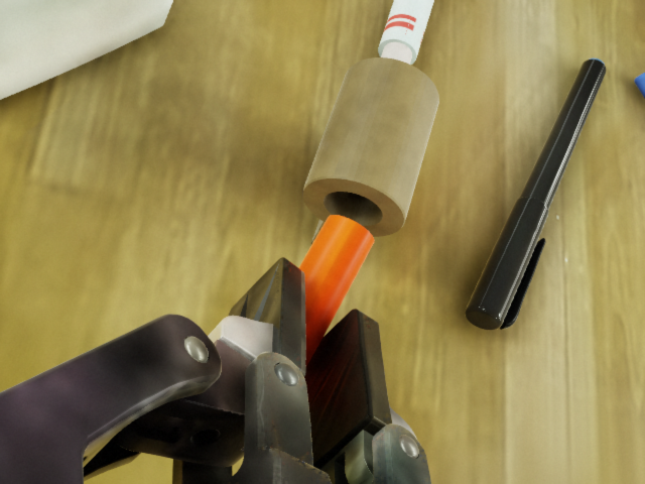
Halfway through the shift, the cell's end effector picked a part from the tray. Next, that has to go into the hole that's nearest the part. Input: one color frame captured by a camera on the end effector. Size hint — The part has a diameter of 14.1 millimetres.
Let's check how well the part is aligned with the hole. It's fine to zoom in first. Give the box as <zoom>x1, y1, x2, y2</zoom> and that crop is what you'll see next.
<zoom>250, 140, 480, 370</zoom>
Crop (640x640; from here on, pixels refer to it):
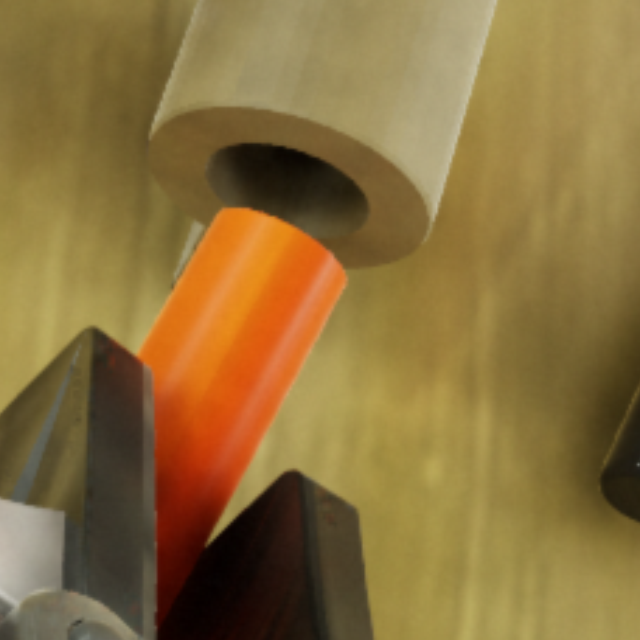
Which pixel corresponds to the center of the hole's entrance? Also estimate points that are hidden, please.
(286, 192)
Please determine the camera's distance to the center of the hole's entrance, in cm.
19.9 cm
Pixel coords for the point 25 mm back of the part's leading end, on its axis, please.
(157, 472)
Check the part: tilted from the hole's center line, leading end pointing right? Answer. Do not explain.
yes
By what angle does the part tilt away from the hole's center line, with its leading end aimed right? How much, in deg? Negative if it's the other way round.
10
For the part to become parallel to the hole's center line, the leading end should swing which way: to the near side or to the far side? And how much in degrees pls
far side, 7°
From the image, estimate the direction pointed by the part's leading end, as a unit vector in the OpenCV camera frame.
[0.47, -0.83, 0.30]
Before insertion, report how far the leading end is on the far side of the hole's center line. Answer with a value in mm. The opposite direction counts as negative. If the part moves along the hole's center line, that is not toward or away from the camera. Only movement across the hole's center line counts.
-5.3
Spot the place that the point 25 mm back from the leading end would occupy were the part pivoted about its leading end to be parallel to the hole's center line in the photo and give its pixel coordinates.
(206, 482)
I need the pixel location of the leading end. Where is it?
(282, 248)
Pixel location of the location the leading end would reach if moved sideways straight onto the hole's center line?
(262, 267)
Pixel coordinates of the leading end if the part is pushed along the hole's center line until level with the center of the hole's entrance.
(307, 170)
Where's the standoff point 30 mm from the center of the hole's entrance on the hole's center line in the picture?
(199, 460)
